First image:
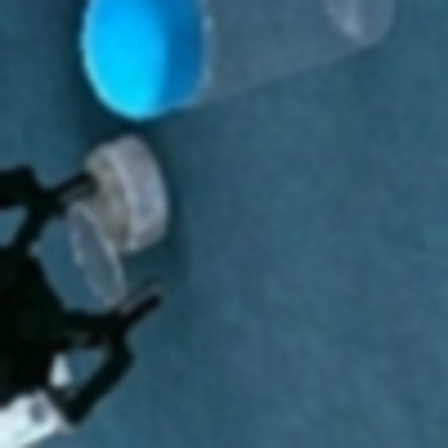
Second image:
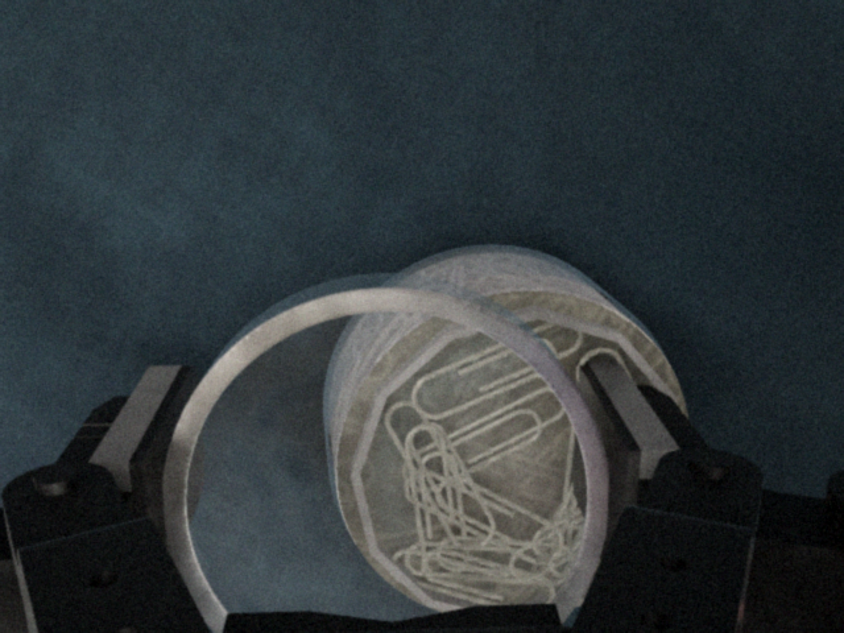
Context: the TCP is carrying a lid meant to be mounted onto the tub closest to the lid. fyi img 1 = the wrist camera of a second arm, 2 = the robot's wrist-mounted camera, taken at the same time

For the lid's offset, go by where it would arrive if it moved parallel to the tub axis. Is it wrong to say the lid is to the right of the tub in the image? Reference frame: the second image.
Yes
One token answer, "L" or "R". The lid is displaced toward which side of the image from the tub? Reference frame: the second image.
L
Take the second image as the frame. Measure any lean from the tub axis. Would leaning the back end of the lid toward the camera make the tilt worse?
Yes
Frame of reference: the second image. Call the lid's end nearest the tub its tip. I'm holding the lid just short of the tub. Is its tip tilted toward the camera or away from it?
Away from the camera.
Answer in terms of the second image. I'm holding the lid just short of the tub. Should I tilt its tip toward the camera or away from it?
Toward the camera.
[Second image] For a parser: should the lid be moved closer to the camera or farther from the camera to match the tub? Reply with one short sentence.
It should be moved farther from the camera.
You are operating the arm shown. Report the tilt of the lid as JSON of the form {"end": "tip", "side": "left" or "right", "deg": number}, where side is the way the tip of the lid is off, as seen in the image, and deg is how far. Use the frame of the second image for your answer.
{"end": "tip", "side": "right", "deg": 3}
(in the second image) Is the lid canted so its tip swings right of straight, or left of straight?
Right
